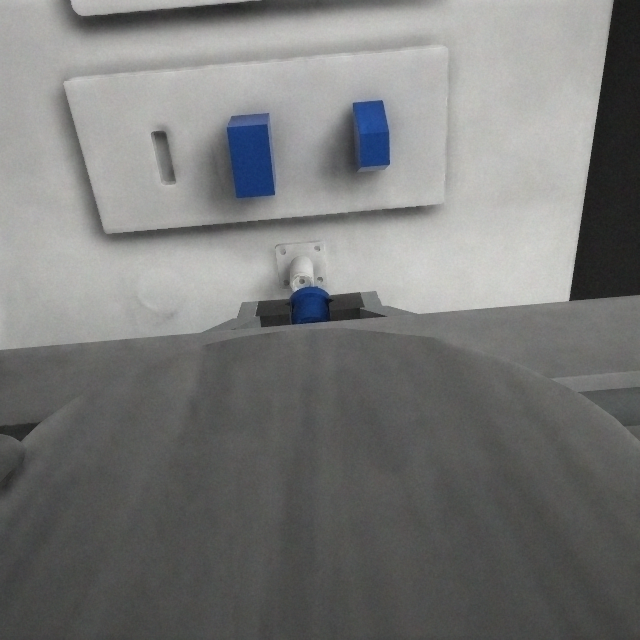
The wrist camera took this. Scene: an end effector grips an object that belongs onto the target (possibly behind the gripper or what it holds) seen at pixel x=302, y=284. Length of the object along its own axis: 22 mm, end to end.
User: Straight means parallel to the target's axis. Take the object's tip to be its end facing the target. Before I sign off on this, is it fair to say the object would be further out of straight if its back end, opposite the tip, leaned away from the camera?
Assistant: Yes
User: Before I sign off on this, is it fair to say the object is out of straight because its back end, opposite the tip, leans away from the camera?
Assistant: Yes
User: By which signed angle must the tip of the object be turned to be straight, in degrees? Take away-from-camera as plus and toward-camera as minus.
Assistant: +9°
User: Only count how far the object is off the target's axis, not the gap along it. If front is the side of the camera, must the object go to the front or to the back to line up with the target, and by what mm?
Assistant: To the back, 4.2 mm.
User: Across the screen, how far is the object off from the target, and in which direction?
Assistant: 2.4 mm to the right
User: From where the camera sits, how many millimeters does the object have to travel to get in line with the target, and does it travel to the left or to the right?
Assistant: 2.4 mm, to the left
